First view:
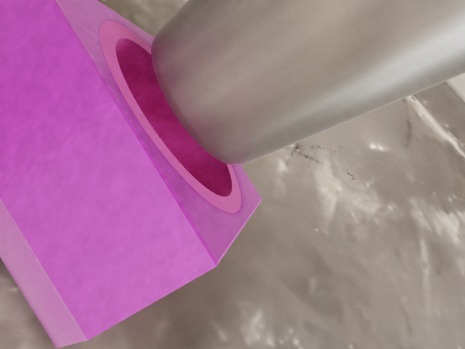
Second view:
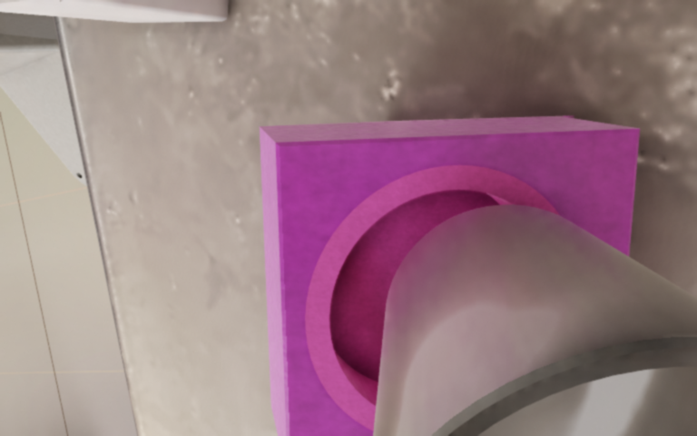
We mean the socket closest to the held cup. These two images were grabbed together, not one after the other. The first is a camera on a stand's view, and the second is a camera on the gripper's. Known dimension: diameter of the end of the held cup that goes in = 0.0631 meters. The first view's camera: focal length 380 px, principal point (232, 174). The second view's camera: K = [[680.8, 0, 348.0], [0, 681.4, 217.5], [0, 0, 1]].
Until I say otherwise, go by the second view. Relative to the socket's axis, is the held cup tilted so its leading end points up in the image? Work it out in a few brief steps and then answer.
Leading end at (496, 307)
50 mm back along its center line: (550, 415)
If it were straight, that would be at (604, 396)
The difference has a component of 16.6 px down in the image
At about 4.68 px/mm, that's 16.6 / 4.68 = 3.5 mm
Its tail end leans asin(3.5 / 50) = 4° that way, so its leading end points up in the image
=> Yes

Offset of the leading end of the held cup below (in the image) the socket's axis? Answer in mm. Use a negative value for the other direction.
-3.1

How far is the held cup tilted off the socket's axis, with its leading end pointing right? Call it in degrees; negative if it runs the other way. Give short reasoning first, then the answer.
Leading end at (496, 307)
50 mm back along its center line: (550, 415)
If it were straight, that would be at (604, 396)
The difference has a component of 50.0 px left
At about 4.65 px/mm, that's 50.0 / 4.65 = 10.8 mm
Its tail end leans asin(10.8 / 50) = 12° that way, so its leading end points right
=> 12

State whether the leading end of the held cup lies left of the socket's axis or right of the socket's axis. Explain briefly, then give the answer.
Leading end at (496, 307), socket at (449, 310)
Gap along the axis ≈ 8.8 mm
Pushed straight in, it lands at (483, 297)
Its miss has a component of 33.2 px right
Scale that way ≈ 3.4 px/mm
Offset = 33.2 / 3.4 = 9.8 mm
=> Right
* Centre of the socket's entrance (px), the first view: (180, 118)
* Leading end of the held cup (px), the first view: (202, 100)
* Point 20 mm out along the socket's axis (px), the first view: (225, 87)
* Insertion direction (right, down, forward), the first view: [-0.83, 0.52, 0.21]
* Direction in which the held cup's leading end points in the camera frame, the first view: [-0.80, 0.43, 0.42]
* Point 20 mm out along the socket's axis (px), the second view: (478, 338)
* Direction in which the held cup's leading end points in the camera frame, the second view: [0.00, -0.29, 0.96]
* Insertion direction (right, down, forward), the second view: [-0.22, -0.22, 0.95]
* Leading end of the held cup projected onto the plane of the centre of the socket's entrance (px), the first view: (184, 112)
